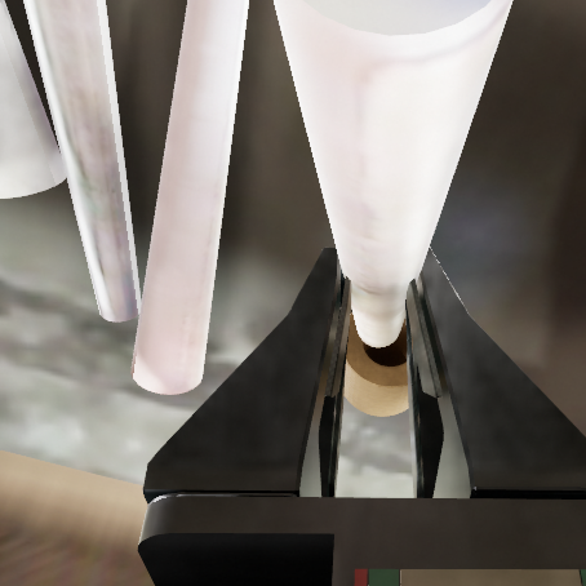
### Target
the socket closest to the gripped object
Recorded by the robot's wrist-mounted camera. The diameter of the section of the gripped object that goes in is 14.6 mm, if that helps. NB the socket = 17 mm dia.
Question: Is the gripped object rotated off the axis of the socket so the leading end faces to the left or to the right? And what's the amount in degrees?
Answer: Right, 2°
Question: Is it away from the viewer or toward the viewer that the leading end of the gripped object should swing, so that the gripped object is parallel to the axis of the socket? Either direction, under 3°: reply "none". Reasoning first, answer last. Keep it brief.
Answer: If it were straight, the gripped object would be seen about 23° from end-on
It's seen about 12° from end-on
Its rear end leans 23 - 12 = 11° toward the viewer, so its leading end points away from the viewer
So: Toward
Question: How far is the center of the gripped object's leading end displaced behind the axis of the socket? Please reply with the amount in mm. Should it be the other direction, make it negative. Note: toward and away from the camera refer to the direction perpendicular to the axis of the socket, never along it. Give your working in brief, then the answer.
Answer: Leading end at (378, 326), socket at (389, 340)
Gap along the axis ≈ 6.6 mm
Pushed straight in, it lands at (377, 334)
Its miss has a component of 3.1 px away from the viewer
Scale that way ≈ 2.99 px/mm
Offset = 3.1 / 2.99 = 1.0 mm
So: 1.0
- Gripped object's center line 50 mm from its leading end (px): (380, 280)
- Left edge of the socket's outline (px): (362, 334)
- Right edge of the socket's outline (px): (416, 346)
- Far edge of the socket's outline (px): (395, 316)
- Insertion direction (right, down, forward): [-0.12, 0.41, 0.91]
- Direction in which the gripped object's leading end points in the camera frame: [-0.05, 0.23, 0.97]
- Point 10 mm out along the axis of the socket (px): (392, 328)
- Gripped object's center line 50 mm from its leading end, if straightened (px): (394, 245)
